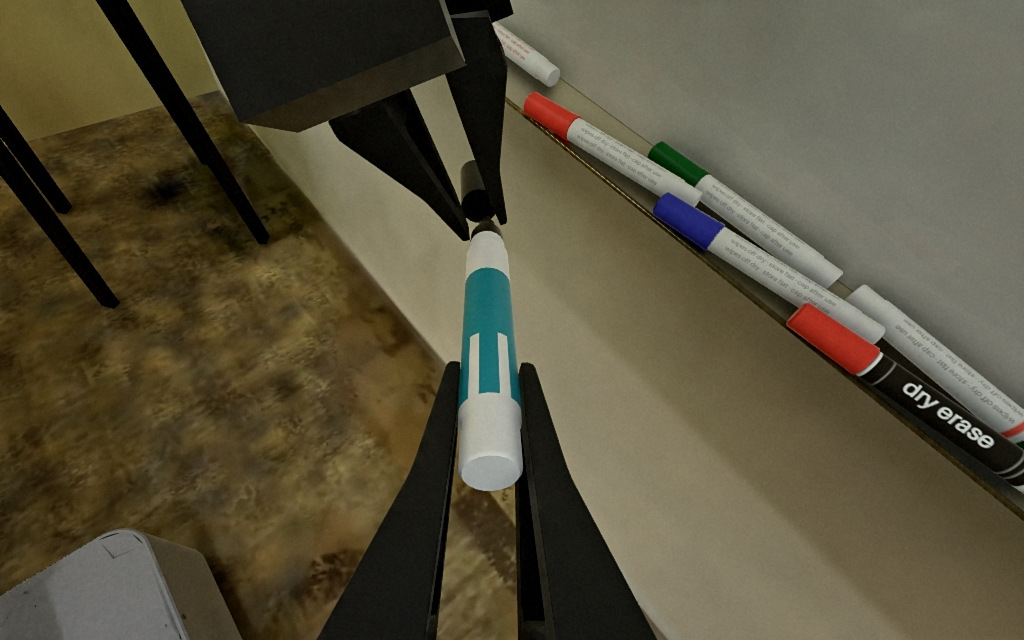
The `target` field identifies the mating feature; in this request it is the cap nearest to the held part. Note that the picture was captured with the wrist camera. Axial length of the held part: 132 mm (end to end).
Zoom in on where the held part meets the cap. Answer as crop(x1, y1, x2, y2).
crop(430, 130, 570, 270)
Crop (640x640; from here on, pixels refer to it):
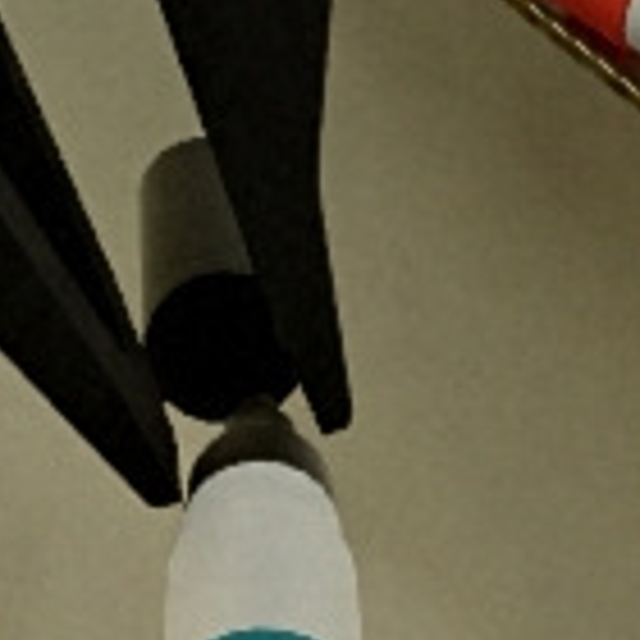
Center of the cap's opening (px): (227, 350)
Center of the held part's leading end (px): (259, 402)
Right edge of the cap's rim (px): (294, 340)
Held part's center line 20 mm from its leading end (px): (260, 497)
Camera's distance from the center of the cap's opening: 23.6 cm
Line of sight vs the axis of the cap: 27°
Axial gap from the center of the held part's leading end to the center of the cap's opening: 22 mm
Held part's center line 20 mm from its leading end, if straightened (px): (276, 508)
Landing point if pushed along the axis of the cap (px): (242, 301)

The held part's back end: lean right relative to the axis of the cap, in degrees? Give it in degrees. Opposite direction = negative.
-4

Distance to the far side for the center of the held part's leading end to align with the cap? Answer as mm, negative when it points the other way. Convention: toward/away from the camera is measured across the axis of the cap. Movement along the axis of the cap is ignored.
5

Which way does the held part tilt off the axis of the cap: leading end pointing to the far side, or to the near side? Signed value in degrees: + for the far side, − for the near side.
4

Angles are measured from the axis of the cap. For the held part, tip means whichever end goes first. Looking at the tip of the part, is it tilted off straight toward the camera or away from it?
Away
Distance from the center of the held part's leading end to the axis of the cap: 6 mm
